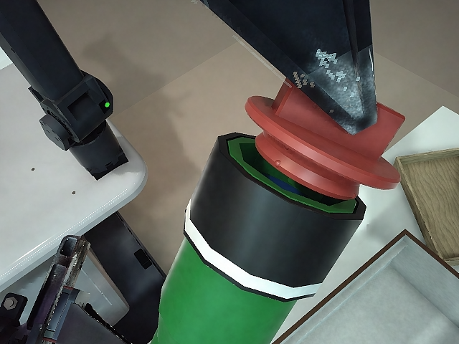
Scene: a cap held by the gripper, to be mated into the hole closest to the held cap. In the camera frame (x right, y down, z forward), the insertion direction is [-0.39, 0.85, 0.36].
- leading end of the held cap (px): (304, 167)
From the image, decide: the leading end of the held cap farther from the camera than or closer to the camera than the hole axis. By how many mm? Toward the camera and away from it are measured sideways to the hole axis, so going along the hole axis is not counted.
5.5 mm closer
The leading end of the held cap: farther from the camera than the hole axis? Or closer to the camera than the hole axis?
closer
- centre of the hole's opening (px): (292, 171)
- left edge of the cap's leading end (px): (254, 139)
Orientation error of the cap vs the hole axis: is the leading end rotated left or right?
left
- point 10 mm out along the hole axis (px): (304, 148)
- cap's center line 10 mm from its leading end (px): (318, 143)
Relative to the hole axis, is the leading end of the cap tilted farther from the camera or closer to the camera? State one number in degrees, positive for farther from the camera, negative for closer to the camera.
-0.6
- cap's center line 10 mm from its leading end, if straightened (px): (317, 143)
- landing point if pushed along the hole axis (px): (298, 178)
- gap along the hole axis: 4.8 mm
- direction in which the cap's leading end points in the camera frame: [-0.42, 0.84, 0.35]
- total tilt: 1.6 degrees
